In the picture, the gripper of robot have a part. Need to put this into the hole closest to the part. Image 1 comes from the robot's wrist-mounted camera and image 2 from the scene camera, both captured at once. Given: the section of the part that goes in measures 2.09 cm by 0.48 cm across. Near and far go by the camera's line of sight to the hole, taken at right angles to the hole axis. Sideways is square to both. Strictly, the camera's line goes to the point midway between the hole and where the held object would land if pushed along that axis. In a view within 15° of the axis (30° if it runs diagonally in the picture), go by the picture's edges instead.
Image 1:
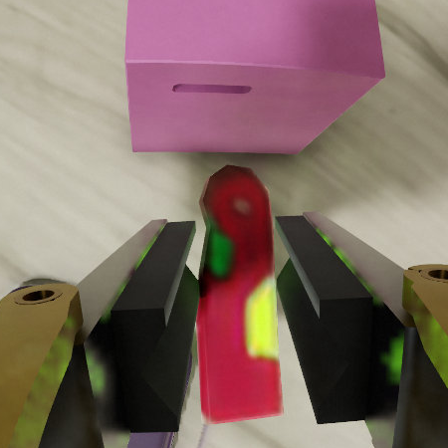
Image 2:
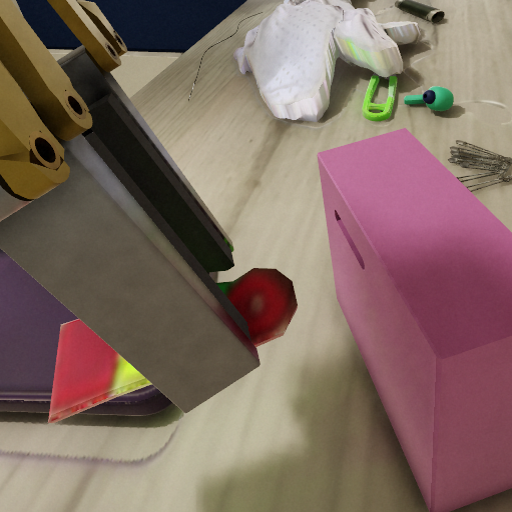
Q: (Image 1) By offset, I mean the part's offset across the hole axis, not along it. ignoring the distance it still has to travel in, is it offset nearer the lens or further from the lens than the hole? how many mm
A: further from the lens, 7.9 mm
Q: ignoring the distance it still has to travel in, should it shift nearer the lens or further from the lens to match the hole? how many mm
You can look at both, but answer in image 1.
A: nearer the lens, 7.9 mm
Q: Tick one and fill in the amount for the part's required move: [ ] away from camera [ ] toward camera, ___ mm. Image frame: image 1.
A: Toward camera, 7.9 mm
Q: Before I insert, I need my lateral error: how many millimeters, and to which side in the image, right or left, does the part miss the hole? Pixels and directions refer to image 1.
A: 5.7 mm, right
